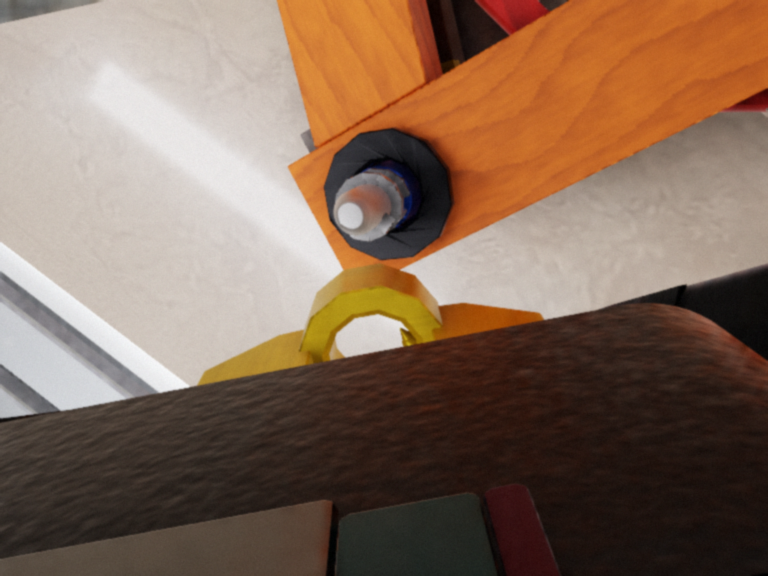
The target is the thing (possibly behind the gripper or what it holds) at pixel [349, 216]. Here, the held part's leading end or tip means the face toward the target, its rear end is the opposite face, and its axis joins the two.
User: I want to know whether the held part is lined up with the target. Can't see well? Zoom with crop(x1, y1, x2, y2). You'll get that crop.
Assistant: crop(200, 180, 590, 570)
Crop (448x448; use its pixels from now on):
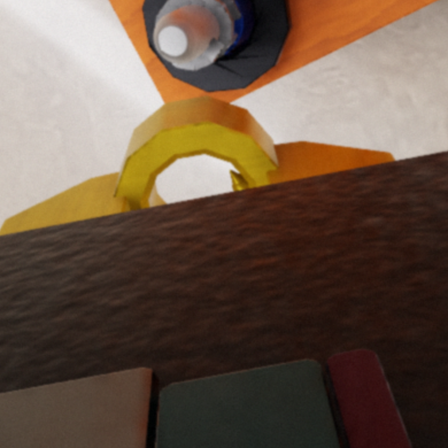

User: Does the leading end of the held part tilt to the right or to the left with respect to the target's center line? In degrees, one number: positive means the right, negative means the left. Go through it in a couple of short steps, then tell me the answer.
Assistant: Leading end at (200, 171)
10 mm back along its center line: (200, 195)
If it were straight, that would be at (179, 194)
The difference has a component of 19.9 px to the right
At about 7.24 px/mm, that's 19.9 / 7.24 = 2.7 mm
Its rear end leans asin(2.7 / 10) = 16° that way, so its leading end points to the left
Answer: -16

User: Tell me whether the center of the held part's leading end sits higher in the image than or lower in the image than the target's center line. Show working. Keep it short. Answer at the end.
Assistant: Leading end at (200, 171), target at (172, 41)
Gap along the axis ≈ 8.7 mm
Pushed straight on, it lands at (216, 154)
Its miss has a component of 110.2 px toward the bottom of the picture
Scale that way ≈ 6.46 px/mm
Offset = 110.2 / 6.46 = 17.1 mm
Answer: Lower

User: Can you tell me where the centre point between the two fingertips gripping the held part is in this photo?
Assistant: (209, 253)

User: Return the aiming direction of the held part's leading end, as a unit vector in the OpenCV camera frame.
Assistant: [-0.01, -0.27, 0.96]

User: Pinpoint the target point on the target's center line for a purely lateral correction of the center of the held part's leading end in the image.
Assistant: (153, 51)
